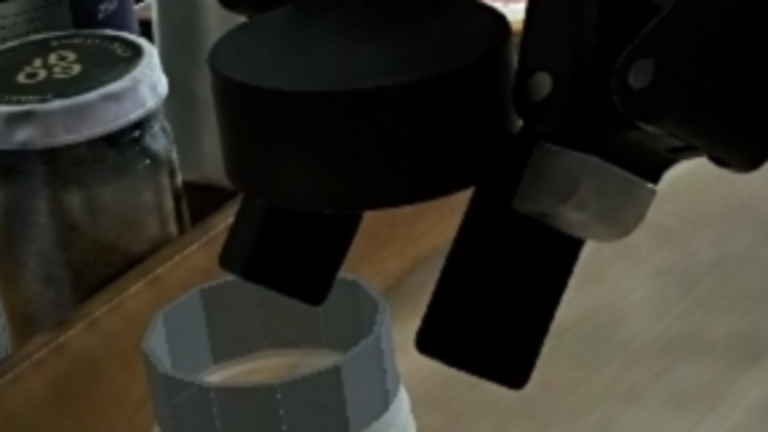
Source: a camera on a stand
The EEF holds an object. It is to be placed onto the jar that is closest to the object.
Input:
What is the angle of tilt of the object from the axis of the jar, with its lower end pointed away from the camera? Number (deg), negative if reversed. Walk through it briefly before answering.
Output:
Lower end at [372, 153]
20 mm back along its center line: [359, 37]
If it were straight, that would be at [357, 38]
The difference has a component of 1.6 px further from the camera
At about 2.26 px/mm, that's 1.6 / 2.26 = 0.7 mm
Its top leans asin(0.7 / 20) = 2° that way, so its lower end points nearer to the camera
Answer: -2

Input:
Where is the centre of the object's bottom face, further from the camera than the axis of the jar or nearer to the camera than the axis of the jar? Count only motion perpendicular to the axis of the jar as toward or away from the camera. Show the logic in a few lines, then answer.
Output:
Lower end at [372, 153], jar at [265, 323]
Gap along the axis ≈ 31.4 mm
Pushed straight on, it lands at [395, 322]
Its miss has a component of 17.6 px nearer to the camera
Scale that way ≈ 2.76 px/mm
Offset = 17.6 / 2.76 = 6.4 mm
Answer: Nearer

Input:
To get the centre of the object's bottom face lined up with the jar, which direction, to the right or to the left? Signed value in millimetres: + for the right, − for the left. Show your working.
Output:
Lower end at [372, 153], jar at [265, 323]
Gap along the axis ≈ 31.4 mm
Pushed straight on, it lands at [395, 322]
Its miss has a component of 128.8 px to the right
Scale that way ≈ 5.86 px/mm
Offset = 128.8 / 5.86 = 22.0 mm
Answer: -22.0

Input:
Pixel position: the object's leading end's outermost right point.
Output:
[521, 133]

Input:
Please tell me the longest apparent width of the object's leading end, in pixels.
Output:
299

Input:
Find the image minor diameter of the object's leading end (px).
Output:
112

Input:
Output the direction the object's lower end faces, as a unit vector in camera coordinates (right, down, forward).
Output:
[0.13, 0.90, 0.43]

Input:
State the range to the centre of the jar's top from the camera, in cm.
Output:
37.2 cm

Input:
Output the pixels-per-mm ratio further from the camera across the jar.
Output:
2.7

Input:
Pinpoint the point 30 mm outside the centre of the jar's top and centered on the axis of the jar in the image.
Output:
[239, 166]
